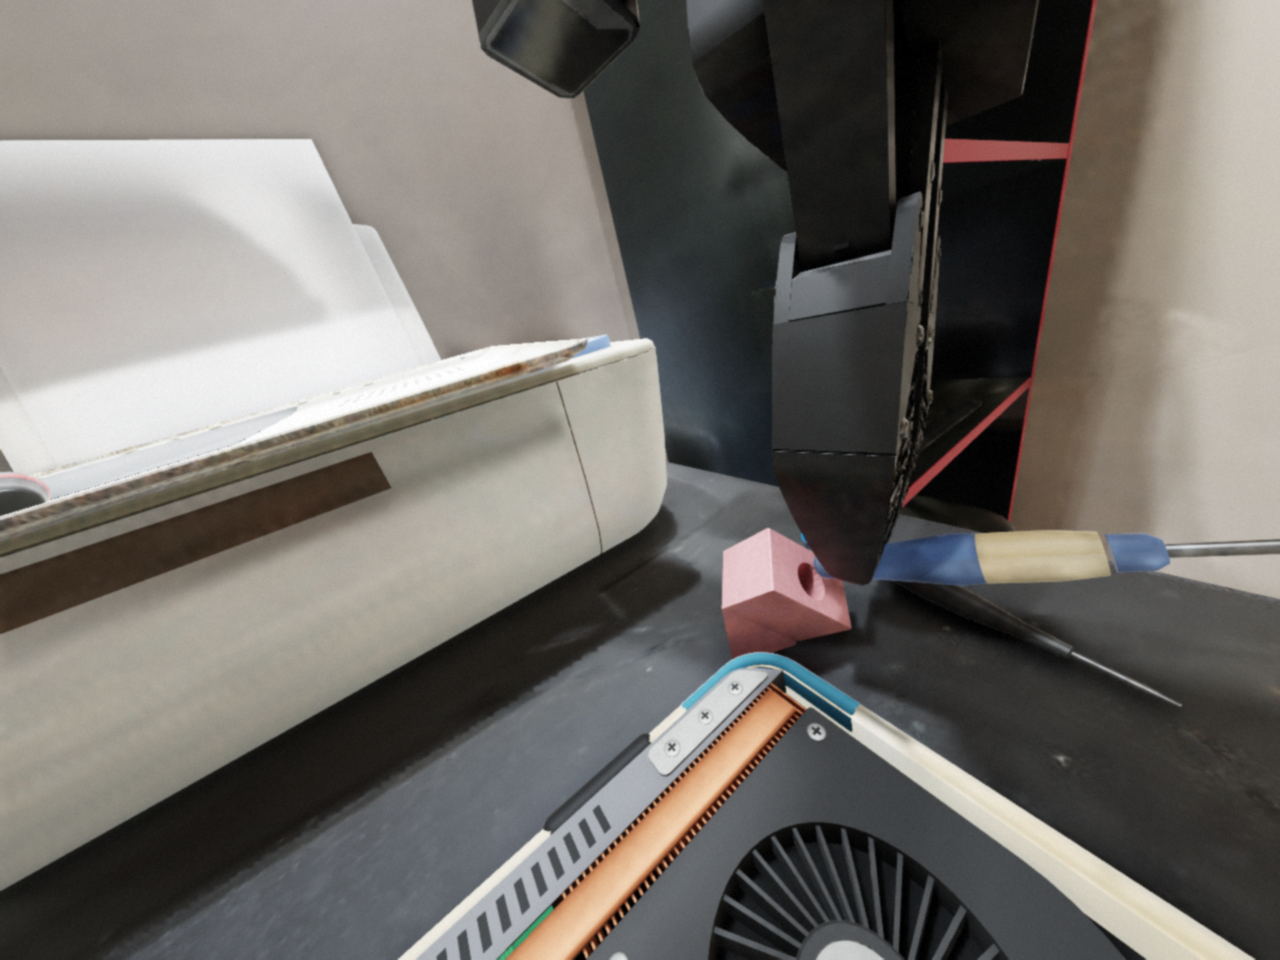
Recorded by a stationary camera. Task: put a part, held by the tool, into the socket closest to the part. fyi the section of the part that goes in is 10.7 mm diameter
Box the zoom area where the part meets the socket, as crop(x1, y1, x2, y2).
crop(770, 470, 940, 640)
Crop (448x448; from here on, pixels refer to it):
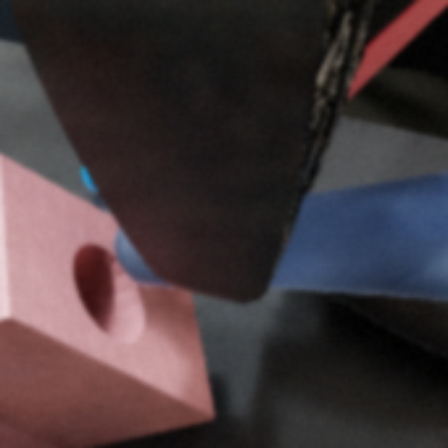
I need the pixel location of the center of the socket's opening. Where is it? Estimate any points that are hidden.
(109, 292)
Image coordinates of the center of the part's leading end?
(121, 249)
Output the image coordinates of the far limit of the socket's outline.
(134, 282)
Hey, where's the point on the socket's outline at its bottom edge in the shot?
(134, 342)
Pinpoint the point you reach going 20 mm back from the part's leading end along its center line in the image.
(290, 242)
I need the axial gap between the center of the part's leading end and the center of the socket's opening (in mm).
2 mm
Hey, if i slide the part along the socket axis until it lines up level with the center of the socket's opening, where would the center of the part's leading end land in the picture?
(111, 253)
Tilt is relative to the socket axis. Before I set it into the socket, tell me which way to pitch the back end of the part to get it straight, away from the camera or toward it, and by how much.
Toward the camera by 6.5°
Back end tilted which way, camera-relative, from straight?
Away from the camera.
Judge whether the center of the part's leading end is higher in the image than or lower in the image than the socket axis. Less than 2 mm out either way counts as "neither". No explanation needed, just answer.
Higher
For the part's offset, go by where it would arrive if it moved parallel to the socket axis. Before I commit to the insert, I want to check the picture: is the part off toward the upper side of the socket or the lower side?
It's off toward the upper side in the picture.
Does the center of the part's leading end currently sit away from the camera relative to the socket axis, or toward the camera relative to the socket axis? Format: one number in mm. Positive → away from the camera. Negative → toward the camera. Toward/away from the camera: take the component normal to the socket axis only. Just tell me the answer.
5
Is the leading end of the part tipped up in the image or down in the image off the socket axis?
Up
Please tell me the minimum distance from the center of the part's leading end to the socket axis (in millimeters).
6 mm
